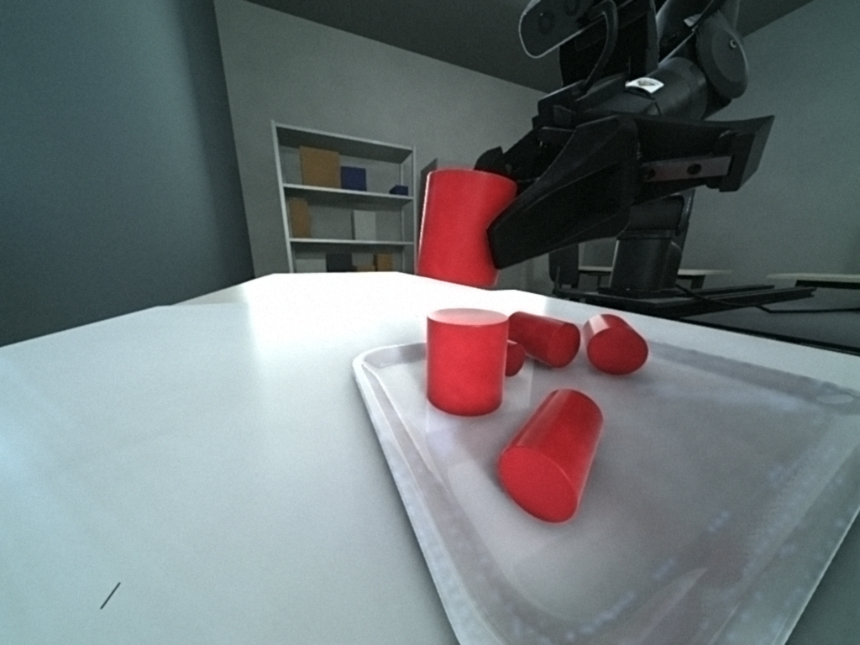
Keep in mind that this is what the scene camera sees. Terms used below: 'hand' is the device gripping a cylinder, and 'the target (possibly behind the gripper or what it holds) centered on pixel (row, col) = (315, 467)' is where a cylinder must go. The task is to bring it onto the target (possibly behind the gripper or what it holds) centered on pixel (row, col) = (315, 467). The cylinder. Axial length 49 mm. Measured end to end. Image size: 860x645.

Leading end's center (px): x=455, y=278
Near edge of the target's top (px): x=467, y=325
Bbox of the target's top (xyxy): [426, 307, 509, 325]
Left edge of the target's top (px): x=426, y=313
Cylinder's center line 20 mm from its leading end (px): x=461, y=241
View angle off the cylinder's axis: 82.5°
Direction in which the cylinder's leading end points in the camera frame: [-0.14, 0.94, 0.31]
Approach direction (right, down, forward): [-0.01, 0.97, 0.24]

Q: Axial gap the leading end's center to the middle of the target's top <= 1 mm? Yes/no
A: No
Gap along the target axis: 2.0 cm
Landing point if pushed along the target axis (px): x=454, y=311
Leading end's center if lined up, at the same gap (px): x=468, y=279
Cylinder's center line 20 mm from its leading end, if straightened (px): x=456, y=241

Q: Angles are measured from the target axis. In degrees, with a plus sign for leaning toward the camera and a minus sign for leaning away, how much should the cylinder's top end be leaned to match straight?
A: -3.1°

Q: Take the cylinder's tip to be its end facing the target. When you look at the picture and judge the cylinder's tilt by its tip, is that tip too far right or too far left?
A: The tip is too far left.

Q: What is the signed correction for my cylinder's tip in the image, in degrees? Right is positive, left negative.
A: 8.0°

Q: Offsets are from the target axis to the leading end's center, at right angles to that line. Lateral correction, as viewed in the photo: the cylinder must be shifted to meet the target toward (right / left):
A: Right

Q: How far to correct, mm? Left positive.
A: -7 mm

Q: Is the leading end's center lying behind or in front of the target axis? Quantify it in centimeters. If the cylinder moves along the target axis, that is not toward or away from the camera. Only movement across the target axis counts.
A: Hard to tell from this view: somewhere between 0.1 cm behind and 1.3 cm behind. I'd look again from closer, or from another side.
